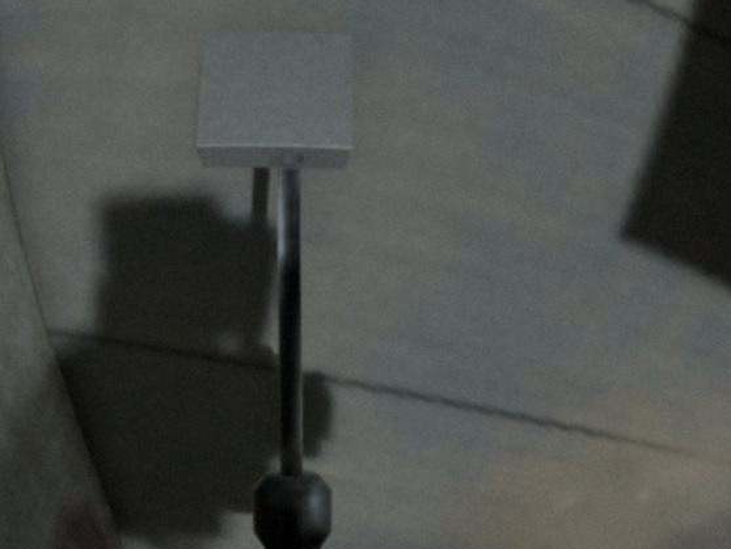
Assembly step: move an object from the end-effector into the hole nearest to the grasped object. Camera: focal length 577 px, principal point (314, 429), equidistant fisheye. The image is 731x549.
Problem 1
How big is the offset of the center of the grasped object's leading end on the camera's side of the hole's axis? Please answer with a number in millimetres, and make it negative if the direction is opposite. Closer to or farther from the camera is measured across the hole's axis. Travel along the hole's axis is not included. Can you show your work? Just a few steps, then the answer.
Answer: Leading end at (289, 168), hole at (290, 158)
Gap along the axis ≈ 2.0 mm
Pushed straight in, it lands at (289, 161)
Its miss has a component of 2.9 px away from the camera
Scale that way ≈ 1.4 px/mm
Offset = 2.9 / 1.4 = 2.1 mm
Answer: -2.1
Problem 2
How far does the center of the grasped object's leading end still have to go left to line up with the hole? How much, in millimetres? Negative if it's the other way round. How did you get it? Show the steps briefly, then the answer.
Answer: Leading end at (289, 168), hole at (290, 158)
Gap along the axis ≈ 2.0 mm
Pushed straight in, it lands at (289, 161)
Its miss has a component of 0.4 px left
Scale that way ≈ 3.93 px/mm
Offset = 0.4 / 3.93 = 0.1 mm
Answer: -0.1
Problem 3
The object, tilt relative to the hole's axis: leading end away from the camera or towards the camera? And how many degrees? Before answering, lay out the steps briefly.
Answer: If it were straight, the object would be seen about 69° from end-on
It's seen about 73° from end-on
Its rear end leans 73 - 69 = 4° away from the camera, so its leading end points towards the camera
Answer: 4° towards
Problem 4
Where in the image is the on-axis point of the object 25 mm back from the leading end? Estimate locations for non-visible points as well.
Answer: (287, 262)
